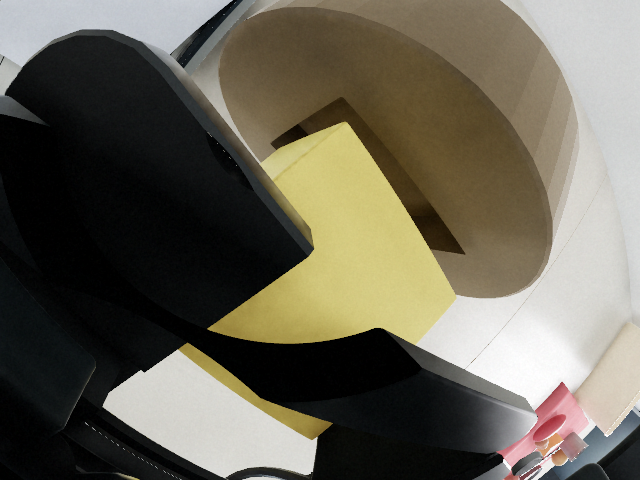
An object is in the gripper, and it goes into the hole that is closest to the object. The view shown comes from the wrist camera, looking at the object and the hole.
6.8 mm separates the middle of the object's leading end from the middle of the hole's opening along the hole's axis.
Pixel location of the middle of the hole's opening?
x=357, y=190

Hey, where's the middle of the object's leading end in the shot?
x=359, y=211

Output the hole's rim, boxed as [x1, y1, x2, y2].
[269, 95, 466, 254]

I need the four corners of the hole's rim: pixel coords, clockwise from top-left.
x=269, y=143, x=342, y=95, x=466, y=254, x=364, y=238

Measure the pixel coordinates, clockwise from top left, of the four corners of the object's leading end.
x=280, y=146, x=347, y=119, x=459, y=297, x=364, y=255

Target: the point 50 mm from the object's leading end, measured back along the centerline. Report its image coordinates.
x=246, y=317

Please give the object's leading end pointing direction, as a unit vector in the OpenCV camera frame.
[0.72, -0.68, 0.16]

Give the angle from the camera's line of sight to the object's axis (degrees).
72°

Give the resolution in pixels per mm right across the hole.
2.9

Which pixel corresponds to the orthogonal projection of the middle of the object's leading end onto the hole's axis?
x=346, y=204

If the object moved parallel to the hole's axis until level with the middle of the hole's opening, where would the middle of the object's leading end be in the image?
x=371, y=196

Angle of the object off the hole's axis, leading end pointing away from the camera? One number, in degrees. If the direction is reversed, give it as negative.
-3

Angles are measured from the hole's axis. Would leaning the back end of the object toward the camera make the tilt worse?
No

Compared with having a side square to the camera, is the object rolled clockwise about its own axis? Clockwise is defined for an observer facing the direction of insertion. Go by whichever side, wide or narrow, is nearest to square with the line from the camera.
yes

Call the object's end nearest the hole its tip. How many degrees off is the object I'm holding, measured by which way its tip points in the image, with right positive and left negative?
9°

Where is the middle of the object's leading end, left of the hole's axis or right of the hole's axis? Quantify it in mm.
right, 4.9 mm

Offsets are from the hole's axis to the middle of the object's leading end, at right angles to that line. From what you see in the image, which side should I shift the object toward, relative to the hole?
The left

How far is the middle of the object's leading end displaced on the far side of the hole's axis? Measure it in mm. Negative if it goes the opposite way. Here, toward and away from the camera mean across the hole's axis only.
-3.0
